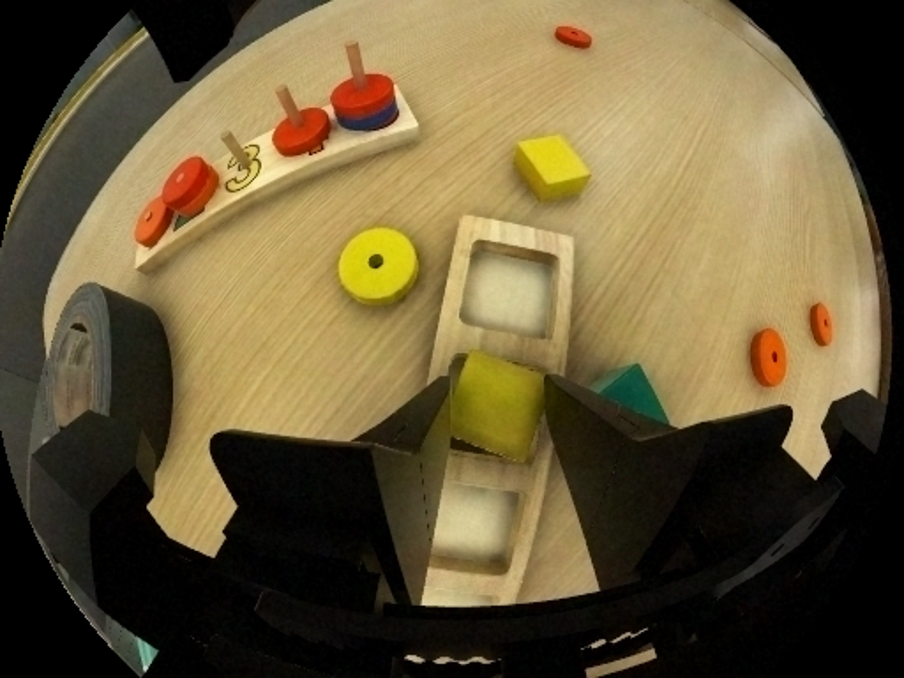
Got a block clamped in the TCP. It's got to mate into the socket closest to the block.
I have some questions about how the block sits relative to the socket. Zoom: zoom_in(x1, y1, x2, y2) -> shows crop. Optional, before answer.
zoom_in(390, 300, 600, 510)
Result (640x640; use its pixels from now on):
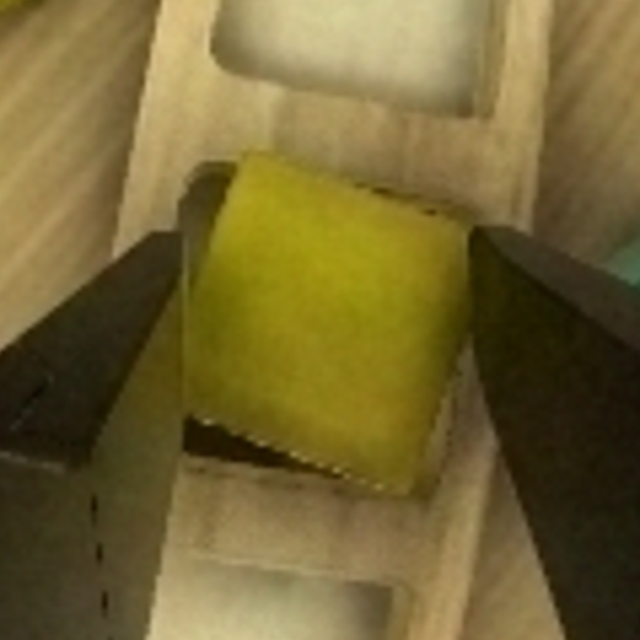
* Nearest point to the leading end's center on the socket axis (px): (317, 334)

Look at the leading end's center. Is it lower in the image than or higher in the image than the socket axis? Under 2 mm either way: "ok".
ok
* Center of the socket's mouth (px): (314, 333)
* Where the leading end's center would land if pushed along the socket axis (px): (314, 327)
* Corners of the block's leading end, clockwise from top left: (244, 168), (476, 255), (392, 492), (149, 399)

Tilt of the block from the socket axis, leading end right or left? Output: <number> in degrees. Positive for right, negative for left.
1
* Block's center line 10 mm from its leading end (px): (326, 317)
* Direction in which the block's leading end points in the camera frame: [0.03, 0.33, 0.94]

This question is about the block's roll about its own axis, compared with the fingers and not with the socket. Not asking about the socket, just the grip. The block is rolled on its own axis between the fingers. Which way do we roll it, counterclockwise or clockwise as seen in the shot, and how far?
Counterclockwise, 22°

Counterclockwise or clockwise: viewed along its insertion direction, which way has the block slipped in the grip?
It has slipped clockwise in the grip.

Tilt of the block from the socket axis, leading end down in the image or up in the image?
Down

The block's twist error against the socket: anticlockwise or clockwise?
The twist error is clockwise.

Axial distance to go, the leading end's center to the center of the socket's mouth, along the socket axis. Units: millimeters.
Hard to tell when looking along the axis: about 2 to 15 mm. A look from the side would settle it.
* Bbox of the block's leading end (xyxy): [149, 168, 476, 492]
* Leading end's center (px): (317, 328)
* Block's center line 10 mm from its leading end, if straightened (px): (329, 329)
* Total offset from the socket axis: 0.7 mm
